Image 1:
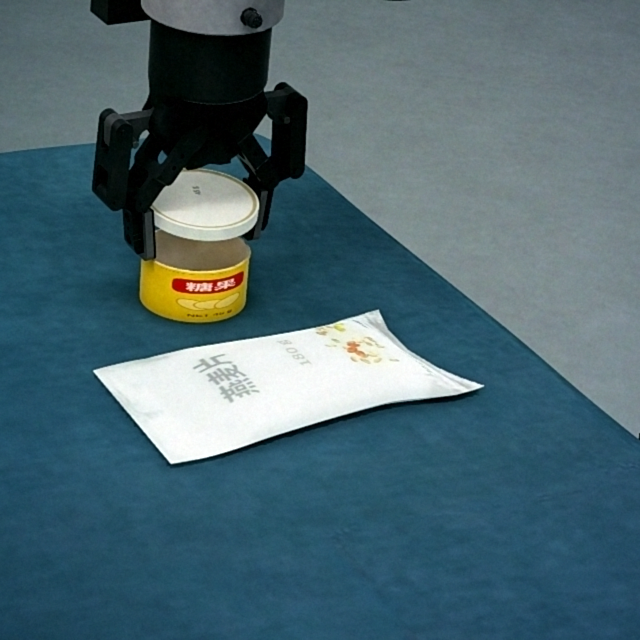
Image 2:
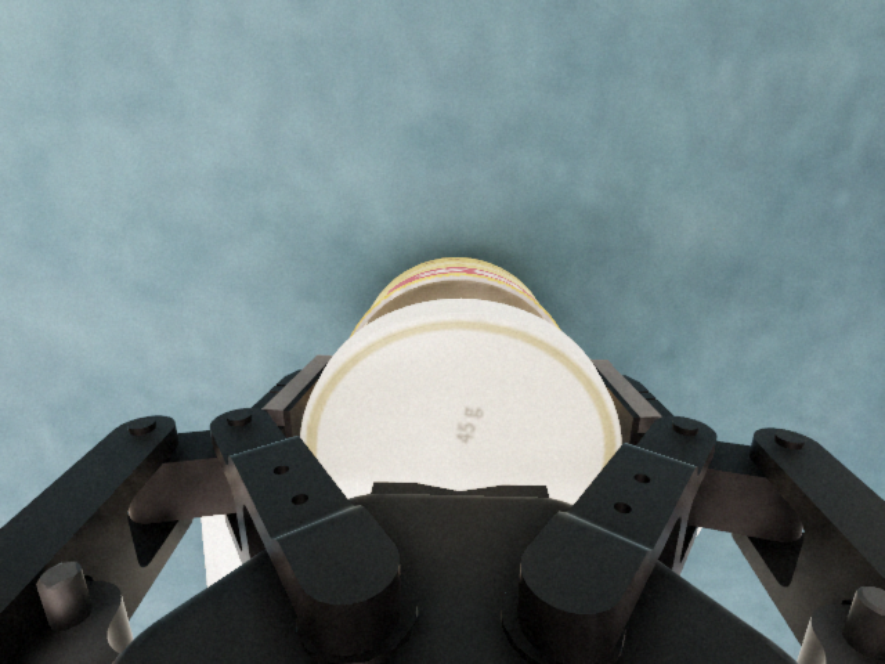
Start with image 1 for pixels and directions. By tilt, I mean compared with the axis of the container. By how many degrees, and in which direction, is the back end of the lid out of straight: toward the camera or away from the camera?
7°, toward the camera
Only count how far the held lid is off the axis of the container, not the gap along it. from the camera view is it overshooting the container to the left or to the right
to the right
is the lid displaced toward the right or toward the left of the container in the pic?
toward the right
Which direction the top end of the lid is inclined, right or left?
It is inclined to the right.
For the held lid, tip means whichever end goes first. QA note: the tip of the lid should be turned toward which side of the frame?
Right
